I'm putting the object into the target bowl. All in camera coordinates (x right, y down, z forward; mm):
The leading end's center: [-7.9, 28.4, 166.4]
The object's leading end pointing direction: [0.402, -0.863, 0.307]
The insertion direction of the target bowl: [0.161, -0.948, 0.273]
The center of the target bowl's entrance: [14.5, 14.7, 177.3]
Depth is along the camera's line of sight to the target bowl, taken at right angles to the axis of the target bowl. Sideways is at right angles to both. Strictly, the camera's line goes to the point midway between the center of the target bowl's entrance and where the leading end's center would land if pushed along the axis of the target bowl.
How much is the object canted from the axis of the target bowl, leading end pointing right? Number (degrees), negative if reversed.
14
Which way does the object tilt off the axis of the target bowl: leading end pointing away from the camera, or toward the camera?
away
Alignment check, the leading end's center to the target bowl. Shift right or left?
right
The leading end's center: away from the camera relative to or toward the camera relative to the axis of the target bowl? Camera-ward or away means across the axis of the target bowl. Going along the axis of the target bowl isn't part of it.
toward
